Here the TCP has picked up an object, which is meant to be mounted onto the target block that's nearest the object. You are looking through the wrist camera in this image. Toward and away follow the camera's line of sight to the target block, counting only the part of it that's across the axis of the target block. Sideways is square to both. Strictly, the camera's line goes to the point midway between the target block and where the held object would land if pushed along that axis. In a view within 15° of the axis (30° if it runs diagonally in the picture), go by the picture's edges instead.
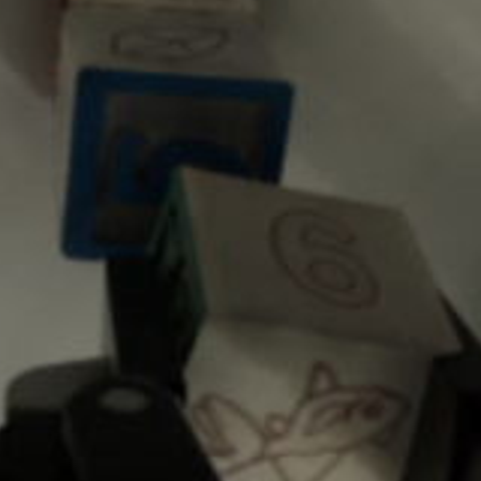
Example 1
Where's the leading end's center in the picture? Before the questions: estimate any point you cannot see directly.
(253, 273)

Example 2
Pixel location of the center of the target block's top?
(174, 173)

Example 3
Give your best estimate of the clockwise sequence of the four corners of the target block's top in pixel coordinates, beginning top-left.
(77, 67), (299, 81), (266, 273), (57, 260)

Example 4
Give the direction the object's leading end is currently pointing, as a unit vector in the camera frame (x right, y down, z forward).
[0.01, -0.52, 0.85]

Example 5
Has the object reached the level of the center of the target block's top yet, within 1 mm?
no

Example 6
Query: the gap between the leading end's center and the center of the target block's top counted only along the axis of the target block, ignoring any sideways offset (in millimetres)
9.5

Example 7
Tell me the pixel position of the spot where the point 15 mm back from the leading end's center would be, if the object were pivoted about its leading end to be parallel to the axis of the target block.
(276, 331)

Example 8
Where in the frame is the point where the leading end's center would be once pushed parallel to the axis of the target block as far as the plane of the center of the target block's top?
(241, 240)

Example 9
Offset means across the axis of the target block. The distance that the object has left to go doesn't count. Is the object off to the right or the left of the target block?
It's off to the right.

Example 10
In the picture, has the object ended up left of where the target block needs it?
No

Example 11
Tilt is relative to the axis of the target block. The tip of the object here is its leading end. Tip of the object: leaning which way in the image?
Right

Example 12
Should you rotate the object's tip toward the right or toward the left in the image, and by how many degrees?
Toward the left, 4°

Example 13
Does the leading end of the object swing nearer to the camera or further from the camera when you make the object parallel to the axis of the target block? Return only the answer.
further

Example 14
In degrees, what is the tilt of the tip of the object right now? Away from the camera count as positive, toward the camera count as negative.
-8°

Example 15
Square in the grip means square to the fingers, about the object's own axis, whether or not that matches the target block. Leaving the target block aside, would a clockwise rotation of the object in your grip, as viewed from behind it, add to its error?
Yes

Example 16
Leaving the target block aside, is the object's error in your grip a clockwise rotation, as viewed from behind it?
Yes

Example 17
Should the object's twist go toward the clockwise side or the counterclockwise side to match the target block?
counterclockwise

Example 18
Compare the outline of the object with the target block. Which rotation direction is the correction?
Counterclockwise

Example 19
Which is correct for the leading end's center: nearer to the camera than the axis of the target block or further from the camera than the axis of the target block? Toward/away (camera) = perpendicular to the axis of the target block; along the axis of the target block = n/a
further

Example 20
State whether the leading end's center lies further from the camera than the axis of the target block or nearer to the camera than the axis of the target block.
further

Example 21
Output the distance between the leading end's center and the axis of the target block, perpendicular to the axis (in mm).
14.4
